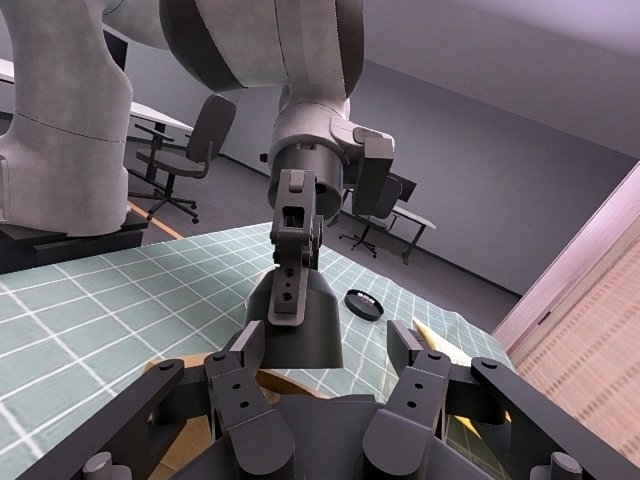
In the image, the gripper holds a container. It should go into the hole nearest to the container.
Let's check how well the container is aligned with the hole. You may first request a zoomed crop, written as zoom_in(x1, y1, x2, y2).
zoom_in(180, 250, 390, 460)
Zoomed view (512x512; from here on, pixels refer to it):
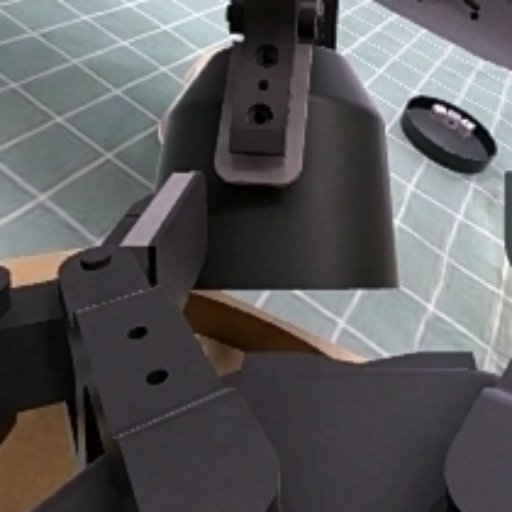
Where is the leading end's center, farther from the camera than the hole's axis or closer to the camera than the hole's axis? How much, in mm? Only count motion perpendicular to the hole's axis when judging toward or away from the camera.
Unclear from this view: somewhere between 7.0 mm closer and 5.0 mm farther. I'd look again from closer, or from another side.
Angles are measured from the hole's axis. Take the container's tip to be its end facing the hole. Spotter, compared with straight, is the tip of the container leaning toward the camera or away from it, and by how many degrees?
Toward the camera, 7°
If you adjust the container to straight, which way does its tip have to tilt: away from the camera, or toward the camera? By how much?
Away from the camera, 7 degrees
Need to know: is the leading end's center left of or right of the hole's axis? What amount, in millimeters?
0.6 mm left
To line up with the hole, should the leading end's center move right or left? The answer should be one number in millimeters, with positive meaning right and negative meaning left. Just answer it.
0.6
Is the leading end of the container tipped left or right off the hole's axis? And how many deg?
22 deg right
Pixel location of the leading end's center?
[269, 288]
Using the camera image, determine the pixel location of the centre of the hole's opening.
[250, 343]
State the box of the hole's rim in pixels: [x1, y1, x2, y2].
[123, 285, 376, 418]
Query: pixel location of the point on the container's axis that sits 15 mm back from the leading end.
[272, 233]
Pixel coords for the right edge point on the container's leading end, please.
[397, 288]
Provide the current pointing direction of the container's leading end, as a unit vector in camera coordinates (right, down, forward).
[0.00, 0.89, -0.45]
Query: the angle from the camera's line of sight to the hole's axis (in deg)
78
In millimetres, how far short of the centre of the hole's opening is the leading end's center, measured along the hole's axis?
15.2 mm
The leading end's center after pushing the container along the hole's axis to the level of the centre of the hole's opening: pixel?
[248, 343]
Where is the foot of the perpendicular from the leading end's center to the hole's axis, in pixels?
[271, 289]
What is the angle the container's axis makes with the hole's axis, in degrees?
23
